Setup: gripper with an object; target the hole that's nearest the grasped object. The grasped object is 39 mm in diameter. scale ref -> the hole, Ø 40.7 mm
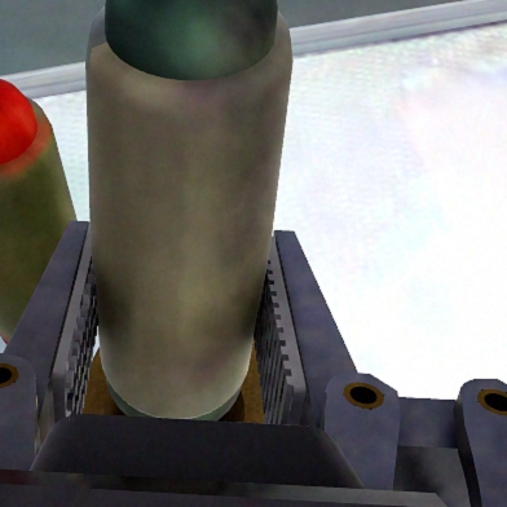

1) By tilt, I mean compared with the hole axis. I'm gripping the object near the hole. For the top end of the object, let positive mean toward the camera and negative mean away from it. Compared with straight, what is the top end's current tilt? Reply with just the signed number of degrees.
-6

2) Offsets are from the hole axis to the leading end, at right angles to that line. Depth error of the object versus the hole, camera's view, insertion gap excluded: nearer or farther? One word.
farther

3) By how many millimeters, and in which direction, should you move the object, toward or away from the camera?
4 mm toward the camera

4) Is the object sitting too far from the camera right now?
Yes
